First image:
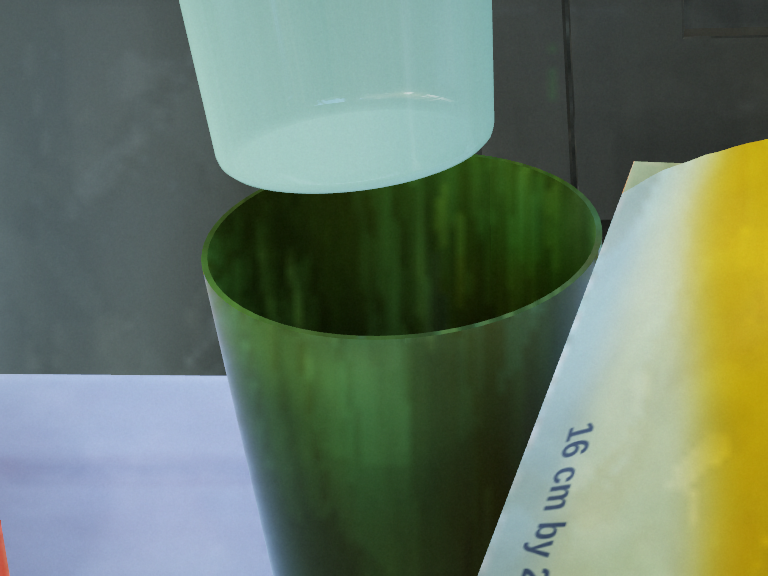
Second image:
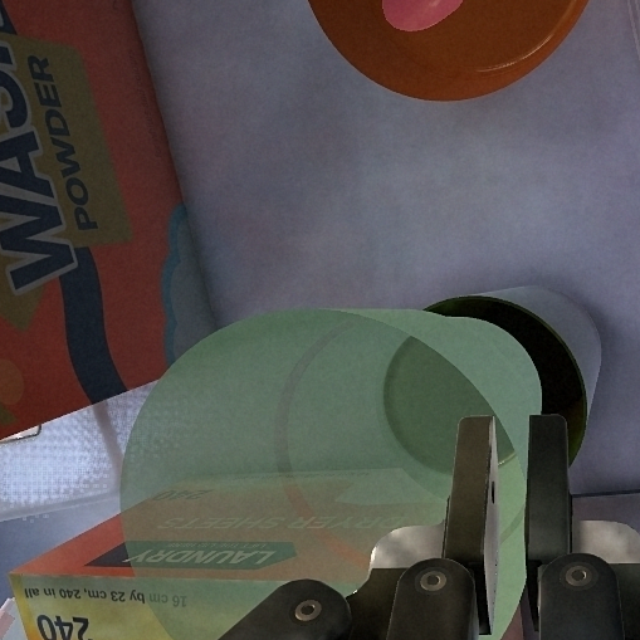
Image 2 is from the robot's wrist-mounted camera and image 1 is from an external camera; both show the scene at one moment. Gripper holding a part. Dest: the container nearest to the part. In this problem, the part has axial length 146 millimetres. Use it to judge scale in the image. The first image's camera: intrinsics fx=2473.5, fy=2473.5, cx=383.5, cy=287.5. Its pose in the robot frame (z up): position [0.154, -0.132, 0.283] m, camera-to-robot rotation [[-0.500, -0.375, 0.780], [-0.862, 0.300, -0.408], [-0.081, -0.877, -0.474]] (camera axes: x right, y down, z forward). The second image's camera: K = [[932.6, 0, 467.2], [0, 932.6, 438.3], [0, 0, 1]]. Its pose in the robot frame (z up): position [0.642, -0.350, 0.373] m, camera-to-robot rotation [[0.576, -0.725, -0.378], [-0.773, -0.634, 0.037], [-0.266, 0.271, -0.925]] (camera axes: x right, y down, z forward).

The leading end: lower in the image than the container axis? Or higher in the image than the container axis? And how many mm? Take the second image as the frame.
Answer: 8 mm higher

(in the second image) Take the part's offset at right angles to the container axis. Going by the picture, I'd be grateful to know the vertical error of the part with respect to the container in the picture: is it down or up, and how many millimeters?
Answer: Up, 8 mm

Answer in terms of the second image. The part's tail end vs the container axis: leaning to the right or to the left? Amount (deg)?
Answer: 5° right

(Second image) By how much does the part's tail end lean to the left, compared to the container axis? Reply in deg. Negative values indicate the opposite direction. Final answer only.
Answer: -5

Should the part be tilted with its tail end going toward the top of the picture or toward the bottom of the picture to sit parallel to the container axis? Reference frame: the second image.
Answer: down

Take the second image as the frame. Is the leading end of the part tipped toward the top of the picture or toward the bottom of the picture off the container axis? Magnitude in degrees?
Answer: 4° down
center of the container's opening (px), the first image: (401, 239)
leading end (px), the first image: (356, 149)
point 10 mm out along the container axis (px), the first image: (397, 193)
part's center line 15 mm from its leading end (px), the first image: (346, 73)
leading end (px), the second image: (462, 397)
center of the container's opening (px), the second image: (478, 405)
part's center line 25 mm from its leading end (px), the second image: (447, 410)
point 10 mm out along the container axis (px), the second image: (470, 412)
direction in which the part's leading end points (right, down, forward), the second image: [0.18, -0.20, 0.96]
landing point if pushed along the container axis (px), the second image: (477, 384)
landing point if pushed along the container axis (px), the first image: (364, 236)

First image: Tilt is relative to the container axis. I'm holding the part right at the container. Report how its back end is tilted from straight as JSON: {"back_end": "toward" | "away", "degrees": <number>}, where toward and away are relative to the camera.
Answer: {"back_end": "away", "degrees": 7}

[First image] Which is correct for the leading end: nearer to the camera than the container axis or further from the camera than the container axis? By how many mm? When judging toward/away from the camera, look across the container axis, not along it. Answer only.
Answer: 3 mm further

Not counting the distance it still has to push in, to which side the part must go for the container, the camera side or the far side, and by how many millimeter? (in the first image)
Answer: To the camera side, 3 mm.
